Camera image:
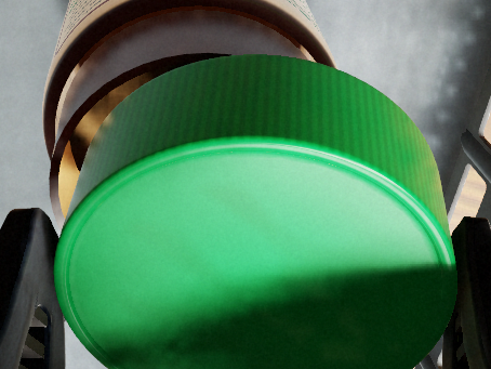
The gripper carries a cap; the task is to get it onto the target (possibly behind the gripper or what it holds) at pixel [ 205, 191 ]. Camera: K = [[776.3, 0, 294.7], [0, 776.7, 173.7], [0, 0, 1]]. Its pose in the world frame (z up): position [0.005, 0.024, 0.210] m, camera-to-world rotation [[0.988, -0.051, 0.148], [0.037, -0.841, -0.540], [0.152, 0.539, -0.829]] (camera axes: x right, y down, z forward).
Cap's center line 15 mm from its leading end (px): (258, 267)

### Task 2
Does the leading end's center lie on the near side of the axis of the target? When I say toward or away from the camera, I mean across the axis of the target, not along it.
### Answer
No

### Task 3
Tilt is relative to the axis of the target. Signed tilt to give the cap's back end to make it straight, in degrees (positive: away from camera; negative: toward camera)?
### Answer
-5°
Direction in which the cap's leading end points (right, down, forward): [0.01, -0.62, 0.78]

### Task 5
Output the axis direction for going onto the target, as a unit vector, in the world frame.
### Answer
[0.00, 0.00, -1.00]

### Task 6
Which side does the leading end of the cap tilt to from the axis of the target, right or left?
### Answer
Right

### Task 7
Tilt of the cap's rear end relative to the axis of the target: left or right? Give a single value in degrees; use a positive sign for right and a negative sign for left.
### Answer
-9
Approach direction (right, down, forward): [-0.15, -0.54, 0.83]
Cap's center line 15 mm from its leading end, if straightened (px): (271, 260)
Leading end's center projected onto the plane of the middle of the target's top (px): (257, 187)
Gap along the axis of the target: 7.9 mm
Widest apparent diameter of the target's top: 304 px
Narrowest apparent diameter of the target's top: 249 px

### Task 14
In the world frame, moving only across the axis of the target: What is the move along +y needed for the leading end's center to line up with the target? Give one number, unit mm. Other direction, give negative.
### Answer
-0.3

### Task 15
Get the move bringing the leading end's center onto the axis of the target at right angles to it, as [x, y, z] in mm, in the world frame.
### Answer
[-10.3, -0.3, 0.0]
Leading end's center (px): (261, 210)
